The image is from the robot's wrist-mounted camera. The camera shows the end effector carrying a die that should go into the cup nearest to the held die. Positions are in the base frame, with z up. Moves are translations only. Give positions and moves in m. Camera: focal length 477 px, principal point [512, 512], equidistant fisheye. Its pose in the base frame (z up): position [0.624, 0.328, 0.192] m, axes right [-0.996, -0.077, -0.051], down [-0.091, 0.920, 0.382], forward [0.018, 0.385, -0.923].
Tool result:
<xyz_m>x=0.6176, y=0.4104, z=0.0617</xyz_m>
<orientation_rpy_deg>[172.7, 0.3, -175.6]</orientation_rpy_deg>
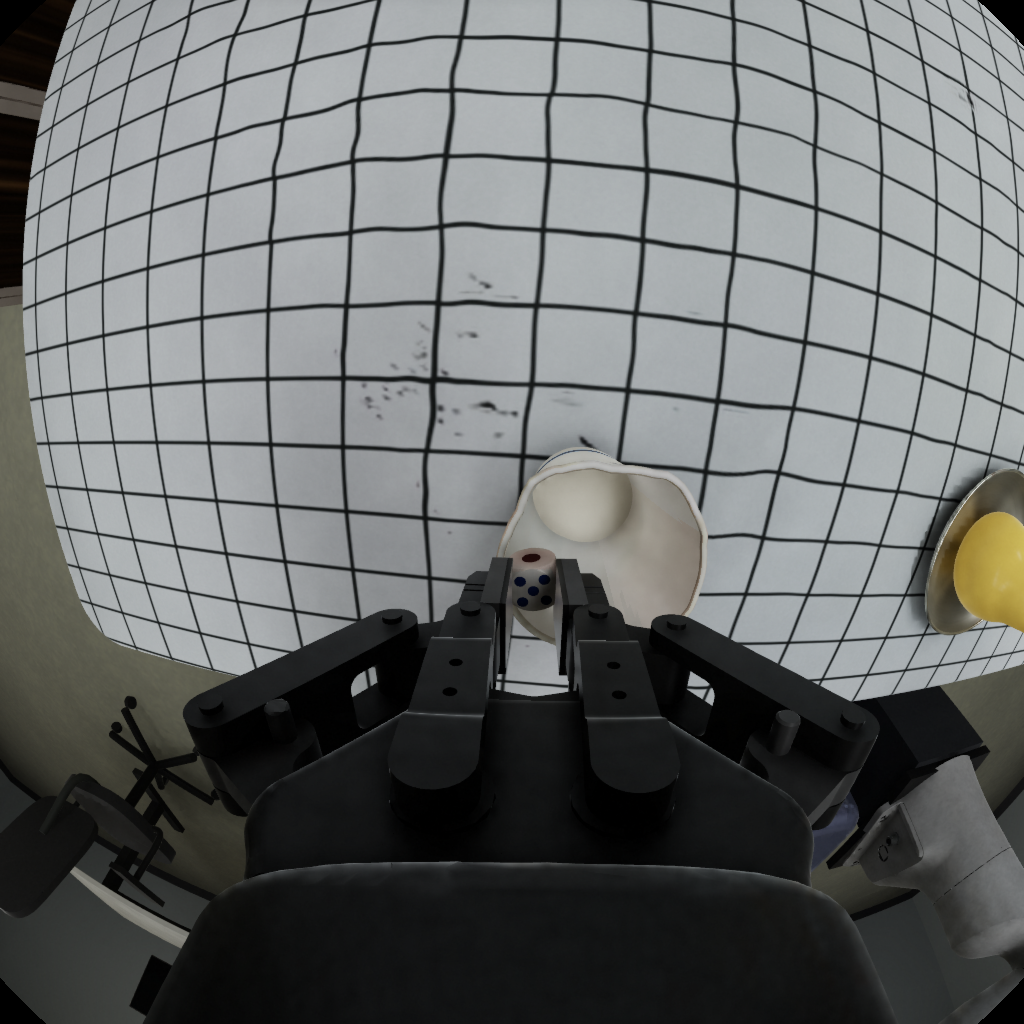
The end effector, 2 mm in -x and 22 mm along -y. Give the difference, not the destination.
x=-0.0020, y=-0.0220, z=0.0000
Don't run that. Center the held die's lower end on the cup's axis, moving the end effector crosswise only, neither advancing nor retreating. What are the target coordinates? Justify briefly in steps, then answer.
Now at x=0.6176, y=0.4104, z=0.0617
Move by x=-0.0263, y=-0.0036, z=0.0000
x: 0.6176 - 0.0263 = 0.5913
y: 0.4104 - 0.0036 = 0.4068
z: 0.0617 + 0.0000 = 0.0617
Answer: x=0.5913, y=0.4068, z=0.0617
